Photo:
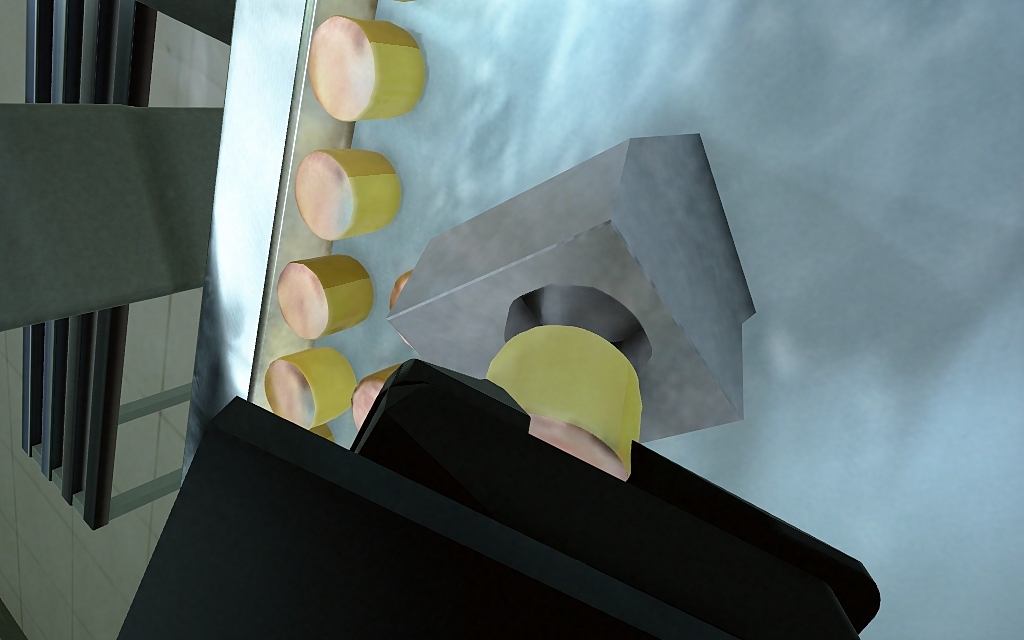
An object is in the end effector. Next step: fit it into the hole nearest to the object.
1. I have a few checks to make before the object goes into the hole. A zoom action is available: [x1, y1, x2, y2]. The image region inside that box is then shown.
[470, 250, 720, 500]
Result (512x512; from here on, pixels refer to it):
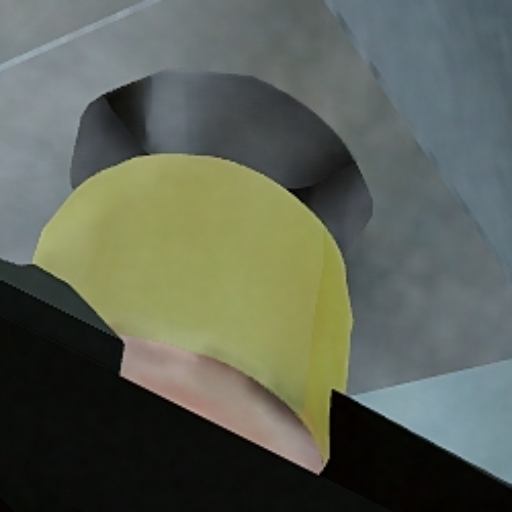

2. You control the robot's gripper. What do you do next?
It's lined up and straight, so push it straight in.
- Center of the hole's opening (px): x=217, y=185
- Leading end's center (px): x=202, y=245
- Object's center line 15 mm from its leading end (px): x=179, y=334
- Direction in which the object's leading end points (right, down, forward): [0.24, -0.65, 0.73]
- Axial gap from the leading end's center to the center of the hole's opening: 10.9 mm
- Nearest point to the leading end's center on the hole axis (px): x=203, y=243
